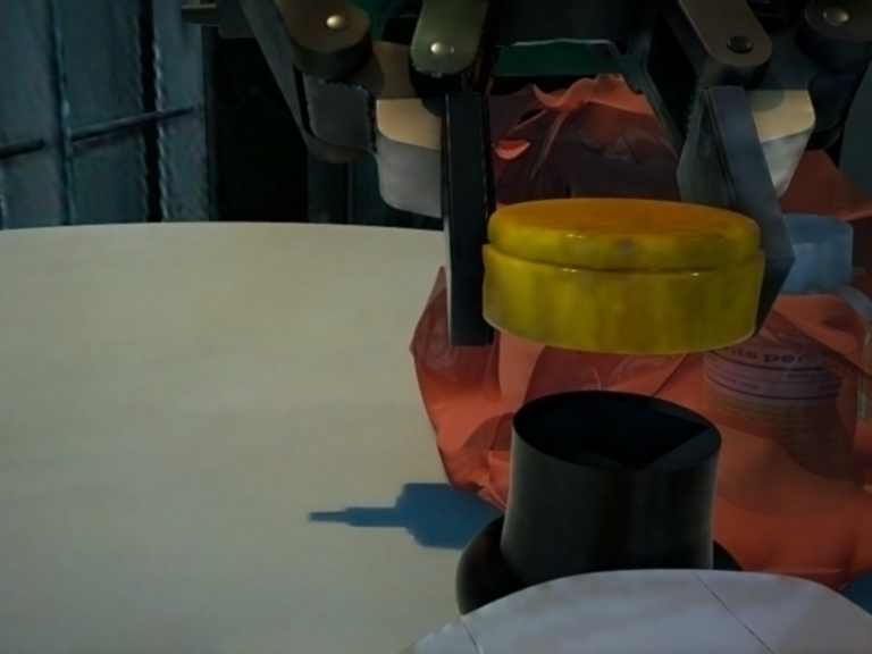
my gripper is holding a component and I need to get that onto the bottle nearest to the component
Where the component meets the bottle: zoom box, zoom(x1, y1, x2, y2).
zoom(360, 140, 840, 620)
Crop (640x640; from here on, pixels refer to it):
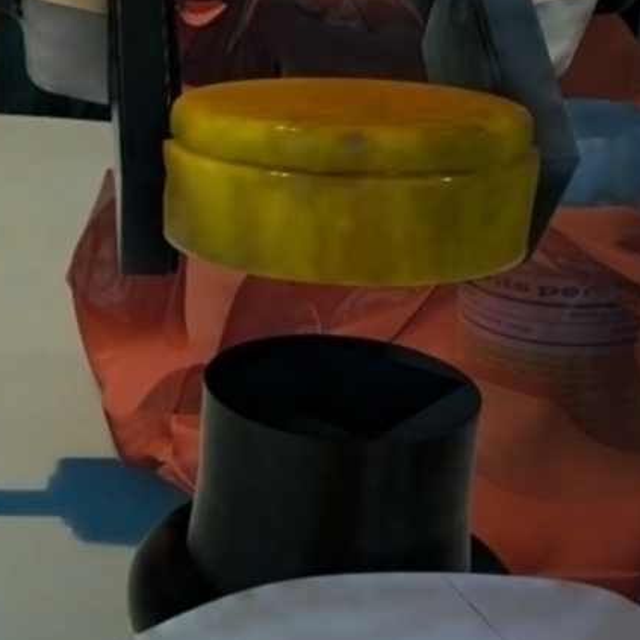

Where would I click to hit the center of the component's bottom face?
(341, 234)

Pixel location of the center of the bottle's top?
(340, 382)

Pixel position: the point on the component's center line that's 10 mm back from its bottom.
(346, 147)

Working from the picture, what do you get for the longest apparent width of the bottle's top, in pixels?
281

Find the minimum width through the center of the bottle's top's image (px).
108

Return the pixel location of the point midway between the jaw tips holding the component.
(337, 232)

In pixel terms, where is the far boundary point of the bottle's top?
(344, 333)

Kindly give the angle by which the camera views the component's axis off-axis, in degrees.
76

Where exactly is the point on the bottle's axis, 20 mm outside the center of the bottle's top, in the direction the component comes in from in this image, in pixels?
(354, 215)

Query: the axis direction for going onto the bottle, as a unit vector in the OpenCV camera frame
[-0.02, 0.95, 0.30]

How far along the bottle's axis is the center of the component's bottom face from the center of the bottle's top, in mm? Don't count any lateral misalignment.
17.1 mm

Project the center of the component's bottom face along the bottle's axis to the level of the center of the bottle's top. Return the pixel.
(330, 375)

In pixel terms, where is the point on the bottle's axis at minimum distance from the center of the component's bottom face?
(352, 240)

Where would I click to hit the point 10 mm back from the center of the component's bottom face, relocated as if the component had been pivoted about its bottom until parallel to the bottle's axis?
(347, 148)

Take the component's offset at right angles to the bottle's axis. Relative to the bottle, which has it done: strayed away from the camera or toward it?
away

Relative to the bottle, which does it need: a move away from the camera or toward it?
toward

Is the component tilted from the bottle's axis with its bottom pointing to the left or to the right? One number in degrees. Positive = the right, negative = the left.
1

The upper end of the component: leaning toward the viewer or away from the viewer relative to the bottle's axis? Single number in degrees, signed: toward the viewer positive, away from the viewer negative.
-2

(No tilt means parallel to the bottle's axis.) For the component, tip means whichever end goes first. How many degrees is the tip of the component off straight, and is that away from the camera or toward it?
2°, toward the camera

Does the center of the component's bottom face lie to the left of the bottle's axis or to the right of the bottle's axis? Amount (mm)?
1.2 mm left

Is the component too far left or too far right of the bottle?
left
